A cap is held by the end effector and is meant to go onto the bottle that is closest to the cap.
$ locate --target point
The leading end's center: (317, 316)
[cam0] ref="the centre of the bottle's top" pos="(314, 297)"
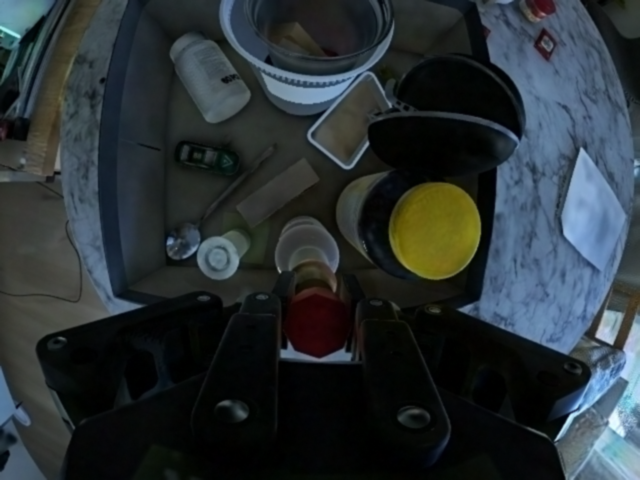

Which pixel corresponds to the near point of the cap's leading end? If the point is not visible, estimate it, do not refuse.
(312, 287)
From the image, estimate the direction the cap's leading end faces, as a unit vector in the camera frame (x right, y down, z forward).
[-0.02, -0.01, 1.00]
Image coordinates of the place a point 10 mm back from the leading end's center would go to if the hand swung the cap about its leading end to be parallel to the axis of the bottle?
(319, 327)
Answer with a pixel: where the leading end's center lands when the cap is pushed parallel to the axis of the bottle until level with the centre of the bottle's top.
(314, 297)
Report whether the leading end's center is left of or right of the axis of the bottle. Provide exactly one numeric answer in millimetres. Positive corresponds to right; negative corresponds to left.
0
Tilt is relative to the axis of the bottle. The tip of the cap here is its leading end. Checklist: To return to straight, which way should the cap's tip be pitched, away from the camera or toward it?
The tip should be pitched 9° toward the camera.
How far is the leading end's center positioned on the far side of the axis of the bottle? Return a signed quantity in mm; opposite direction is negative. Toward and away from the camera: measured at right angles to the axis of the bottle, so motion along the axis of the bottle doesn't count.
0
